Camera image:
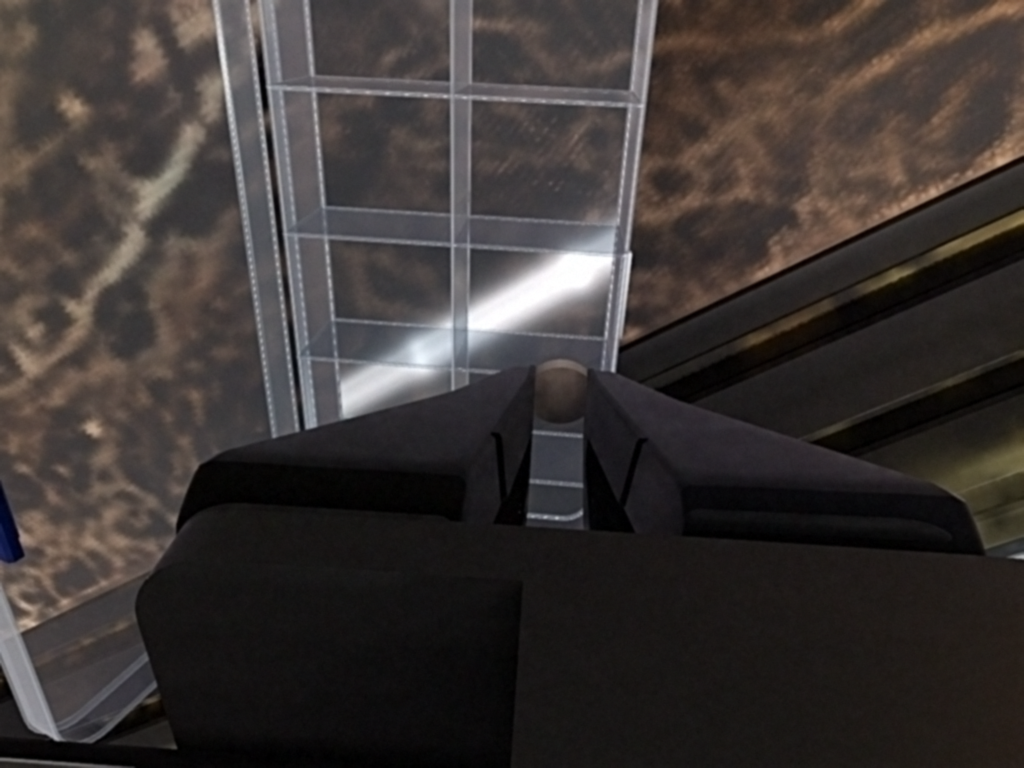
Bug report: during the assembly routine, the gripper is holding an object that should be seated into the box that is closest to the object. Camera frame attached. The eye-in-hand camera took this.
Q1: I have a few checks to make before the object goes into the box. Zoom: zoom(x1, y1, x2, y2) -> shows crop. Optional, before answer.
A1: zoom(300, 120, 720, 540)
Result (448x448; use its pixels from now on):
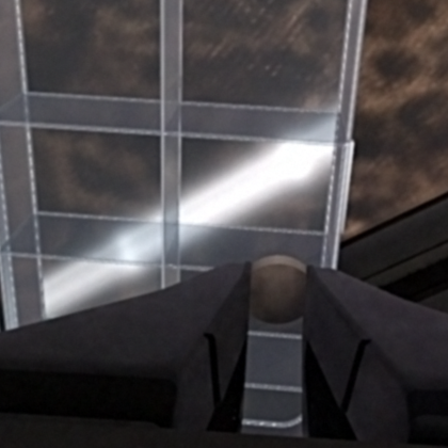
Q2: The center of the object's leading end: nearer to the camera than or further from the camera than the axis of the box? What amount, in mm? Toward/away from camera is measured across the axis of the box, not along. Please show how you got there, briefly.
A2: Leading end at (277,282), box at (250,207)
Gap along the axis ≈ 11.2 mm
Pushed straight in, it lands at (279,252)
Its miss has a component of 41.2 px further from the camera
Scale that way ≈ 5.21 px/mm
Offset = 41.2 / 5.21 = 7.9 mm
Final answer: further, 7.9 mm
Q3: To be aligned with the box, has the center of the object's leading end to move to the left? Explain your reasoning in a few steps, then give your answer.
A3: Leading end at (277,282), box at (250,207)
Gap along the axis ≈ 11.2 mm
Pushed straight in, it lands at (279,252)
Its miss has a component of 34.6 px to the right
Scale that way ≈ 5.69 px/mm
Offset = 34.6 / 5.69 = 6.1 mm
Final answer: yes
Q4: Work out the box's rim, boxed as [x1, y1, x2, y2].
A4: [164, 135, 344, 275]
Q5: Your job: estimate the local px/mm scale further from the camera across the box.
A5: 5.3
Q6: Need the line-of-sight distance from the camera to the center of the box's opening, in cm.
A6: 13.5 cm
